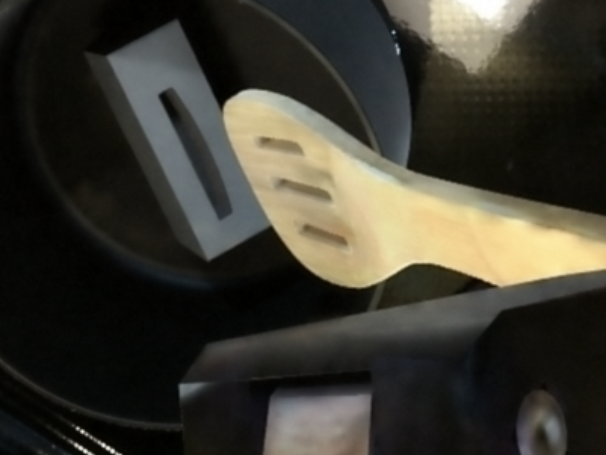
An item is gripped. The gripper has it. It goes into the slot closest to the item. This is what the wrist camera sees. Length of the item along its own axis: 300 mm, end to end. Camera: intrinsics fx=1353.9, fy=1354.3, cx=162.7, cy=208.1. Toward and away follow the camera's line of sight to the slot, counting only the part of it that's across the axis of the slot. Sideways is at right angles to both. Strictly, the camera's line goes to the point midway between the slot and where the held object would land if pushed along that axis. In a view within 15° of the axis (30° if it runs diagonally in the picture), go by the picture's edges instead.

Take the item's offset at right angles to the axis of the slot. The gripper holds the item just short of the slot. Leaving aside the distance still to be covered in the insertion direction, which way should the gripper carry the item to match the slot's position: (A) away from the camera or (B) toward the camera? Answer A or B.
A

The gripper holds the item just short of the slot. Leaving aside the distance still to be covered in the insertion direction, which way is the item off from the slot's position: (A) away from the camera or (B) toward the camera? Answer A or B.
B

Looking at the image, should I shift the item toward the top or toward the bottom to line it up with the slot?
Shift it toward the bottom of the image.

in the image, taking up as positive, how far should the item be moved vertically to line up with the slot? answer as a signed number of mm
-1.3 mm

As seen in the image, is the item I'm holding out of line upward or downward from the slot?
upward
